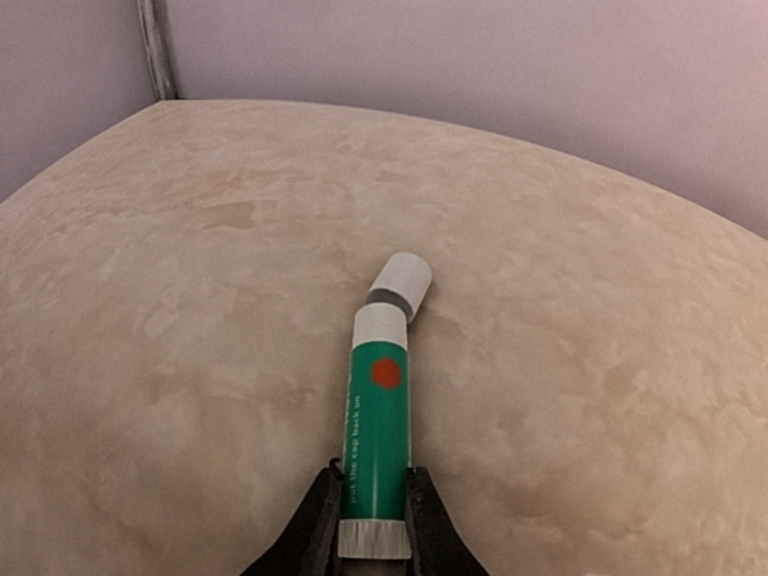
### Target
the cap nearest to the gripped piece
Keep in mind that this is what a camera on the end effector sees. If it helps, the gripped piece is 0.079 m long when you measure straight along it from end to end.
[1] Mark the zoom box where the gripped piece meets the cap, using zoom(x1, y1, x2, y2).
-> zoom(200, 180, 520, 500)
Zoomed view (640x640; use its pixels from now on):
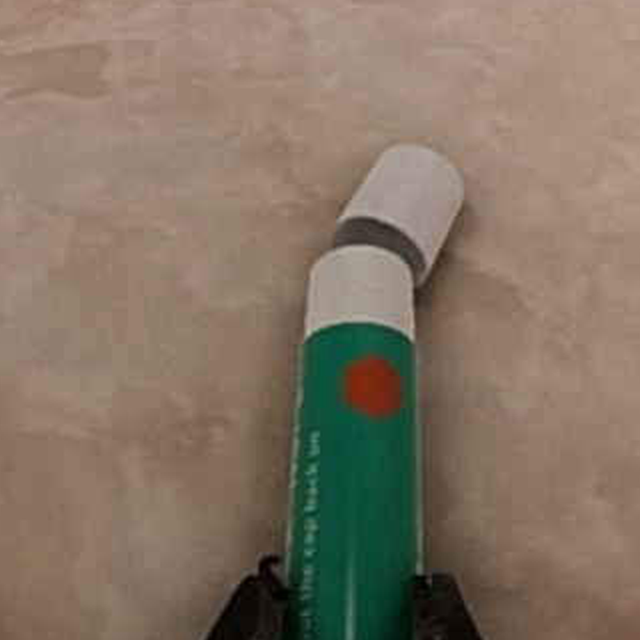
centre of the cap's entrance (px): [378, 254]
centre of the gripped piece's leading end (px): [361, 276]
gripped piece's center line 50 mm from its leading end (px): [353, 555]
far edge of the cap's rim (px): [364, 279]
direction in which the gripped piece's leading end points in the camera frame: [0.01, -0.74, 0.67]
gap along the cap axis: 7.5 mm
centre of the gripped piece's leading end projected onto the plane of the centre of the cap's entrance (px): [377, 247]
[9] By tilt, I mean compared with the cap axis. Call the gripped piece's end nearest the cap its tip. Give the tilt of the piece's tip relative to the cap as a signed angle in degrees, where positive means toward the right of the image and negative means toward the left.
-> -22°
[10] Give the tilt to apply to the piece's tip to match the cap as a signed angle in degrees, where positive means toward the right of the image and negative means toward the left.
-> +22°
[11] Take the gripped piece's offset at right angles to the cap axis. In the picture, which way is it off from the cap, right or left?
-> left
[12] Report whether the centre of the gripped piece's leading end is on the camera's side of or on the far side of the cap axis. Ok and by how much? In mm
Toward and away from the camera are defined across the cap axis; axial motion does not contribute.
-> camera's side, 1.7 mm
